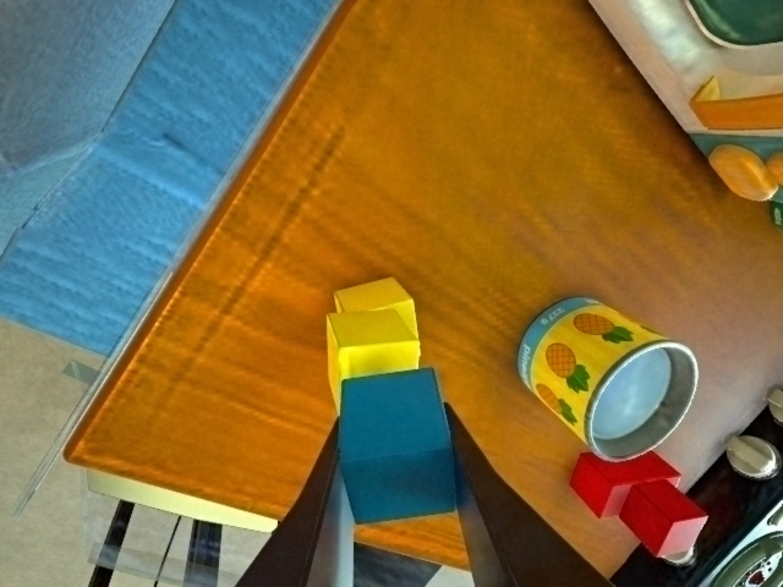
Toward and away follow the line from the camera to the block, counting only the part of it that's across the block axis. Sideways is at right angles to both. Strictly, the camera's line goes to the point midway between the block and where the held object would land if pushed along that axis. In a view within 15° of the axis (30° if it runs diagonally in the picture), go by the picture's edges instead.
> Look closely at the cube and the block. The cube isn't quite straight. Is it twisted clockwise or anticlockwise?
anticlockwise
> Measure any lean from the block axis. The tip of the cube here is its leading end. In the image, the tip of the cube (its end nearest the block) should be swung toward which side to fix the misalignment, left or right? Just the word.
left
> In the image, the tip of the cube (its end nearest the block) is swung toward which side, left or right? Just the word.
right
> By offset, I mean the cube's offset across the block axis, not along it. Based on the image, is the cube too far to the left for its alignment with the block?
No
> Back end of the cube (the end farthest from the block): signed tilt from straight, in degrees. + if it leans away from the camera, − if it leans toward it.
5.2°
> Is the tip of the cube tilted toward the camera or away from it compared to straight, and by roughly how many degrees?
Toward the camera, 5.2°
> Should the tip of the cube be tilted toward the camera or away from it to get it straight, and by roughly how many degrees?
Away from the camera, 5.2°
